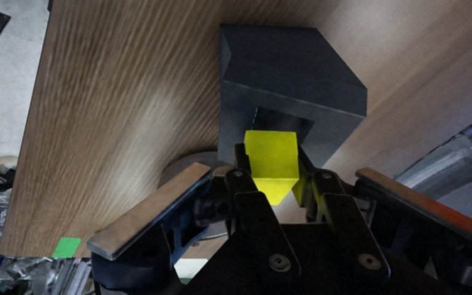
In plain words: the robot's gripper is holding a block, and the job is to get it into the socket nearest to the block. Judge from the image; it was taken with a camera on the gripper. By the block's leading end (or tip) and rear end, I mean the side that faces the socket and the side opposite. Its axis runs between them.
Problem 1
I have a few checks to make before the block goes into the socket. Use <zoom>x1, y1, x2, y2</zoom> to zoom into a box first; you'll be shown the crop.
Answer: <zoom>200, 50, 360, 210</zoom>
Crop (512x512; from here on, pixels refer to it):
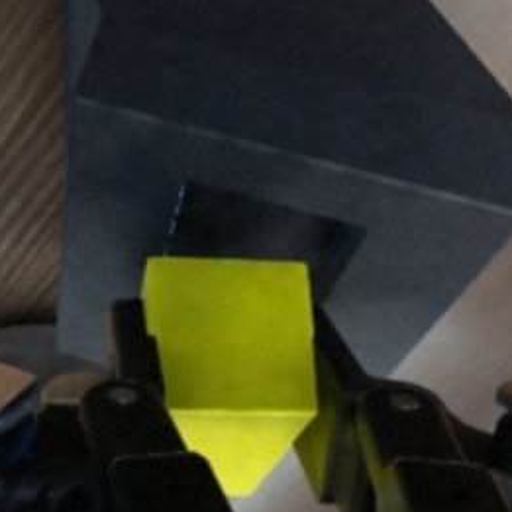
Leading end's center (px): [203, 325]
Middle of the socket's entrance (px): [239, 291]
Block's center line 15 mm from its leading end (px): [206, 392]
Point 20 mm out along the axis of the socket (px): [221, 372]
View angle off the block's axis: 66°
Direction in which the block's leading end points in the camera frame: [0.00, -0.90, 0.43]
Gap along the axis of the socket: 9.9 mm
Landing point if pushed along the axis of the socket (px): [212, 285]
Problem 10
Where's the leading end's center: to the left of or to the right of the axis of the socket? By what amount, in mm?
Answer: Left, 5.9 mm
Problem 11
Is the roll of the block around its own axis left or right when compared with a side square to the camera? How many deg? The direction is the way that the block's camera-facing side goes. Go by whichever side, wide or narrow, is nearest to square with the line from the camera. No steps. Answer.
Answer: Right, 10°
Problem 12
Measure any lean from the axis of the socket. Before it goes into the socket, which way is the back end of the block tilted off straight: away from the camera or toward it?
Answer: The back end is tilted 4° away from the camera.
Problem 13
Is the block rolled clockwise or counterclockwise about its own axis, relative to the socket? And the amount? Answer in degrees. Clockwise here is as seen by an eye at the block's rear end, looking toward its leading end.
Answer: Counterclockwise, 1°
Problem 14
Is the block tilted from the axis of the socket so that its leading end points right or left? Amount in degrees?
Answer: Left, 14°
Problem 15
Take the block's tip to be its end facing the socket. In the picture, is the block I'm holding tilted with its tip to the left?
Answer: Yes
